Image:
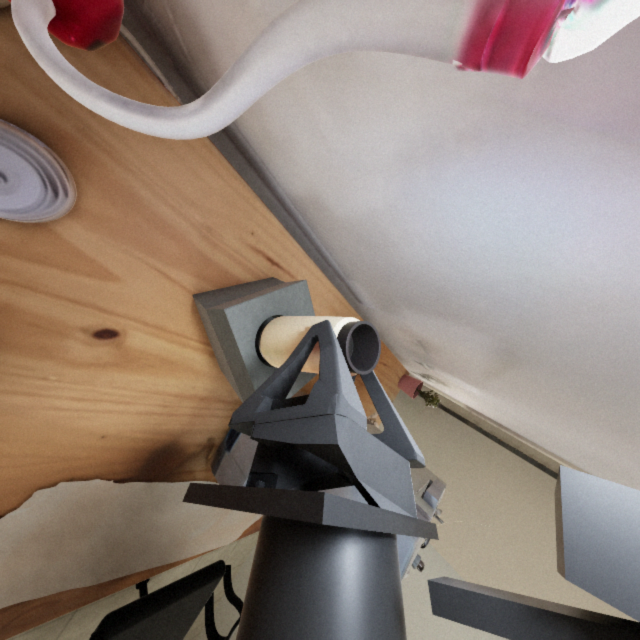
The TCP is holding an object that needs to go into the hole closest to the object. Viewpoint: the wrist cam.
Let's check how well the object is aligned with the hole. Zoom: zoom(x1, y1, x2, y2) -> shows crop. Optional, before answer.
zoom(200, 240, 400, 440)
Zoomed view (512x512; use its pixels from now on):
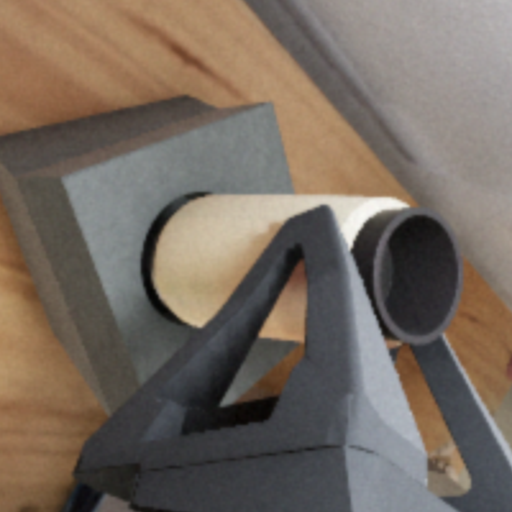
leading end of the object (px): (210, 260)
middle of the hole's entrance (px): (200, 258)
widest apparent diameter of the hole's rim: 136 px
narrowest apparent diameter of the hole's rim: 107 px
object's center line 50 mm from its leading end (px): (278, 265)
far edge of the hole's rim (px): (248, 266)
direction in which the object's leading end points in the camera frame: [-0.62, 0.05, 0.78]
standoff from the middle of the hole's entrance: 9 mm
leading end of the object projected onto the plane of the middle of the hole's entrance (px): (197, 258)
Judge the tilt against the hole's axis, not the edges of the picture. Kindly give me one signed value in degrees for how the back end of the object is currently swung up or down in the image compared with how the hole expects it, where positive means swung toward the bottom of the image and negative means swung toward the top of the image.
-2°
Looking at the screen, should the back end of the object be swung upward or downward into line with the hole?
downward
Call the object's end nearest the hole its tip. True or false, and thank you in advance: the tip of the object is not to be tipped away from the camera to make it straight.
True
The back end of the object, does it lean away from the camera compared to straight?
No
